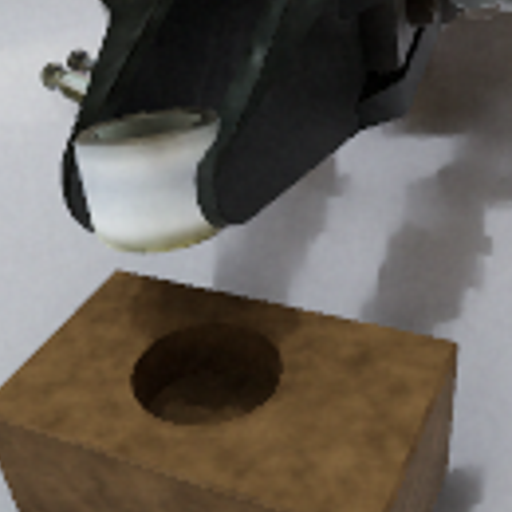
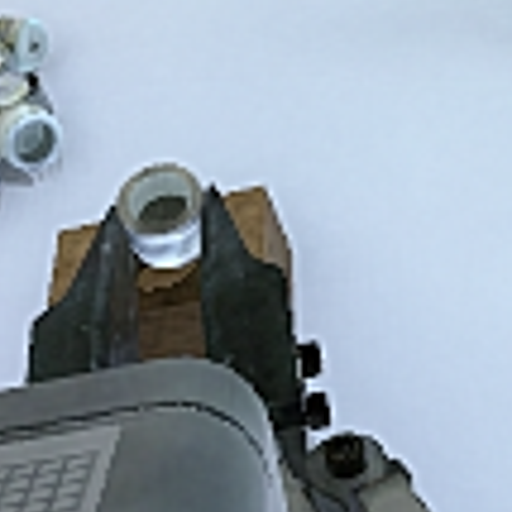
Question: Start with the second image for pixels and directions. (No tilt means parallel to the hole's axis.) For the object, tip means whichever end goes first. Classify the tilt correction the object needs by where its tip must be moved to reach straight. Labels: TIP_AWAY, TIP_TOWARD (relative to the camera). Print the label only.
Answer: TIP_TOWARD

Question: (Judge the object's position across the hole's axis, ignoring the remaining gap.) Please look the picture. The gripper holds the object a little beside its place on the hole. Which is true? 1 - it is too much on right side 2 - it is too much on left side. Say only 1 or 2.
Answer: 1

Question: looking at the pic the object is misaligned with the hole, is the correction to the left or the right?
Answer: to the left

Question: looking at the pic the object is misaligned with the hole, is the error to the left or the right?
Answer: to the right

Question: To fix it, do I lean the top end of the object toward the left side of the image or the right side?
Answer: Left side

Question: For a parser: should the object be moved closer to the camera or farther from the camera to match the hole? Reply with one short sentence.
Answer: It should be moved farther from the camera.
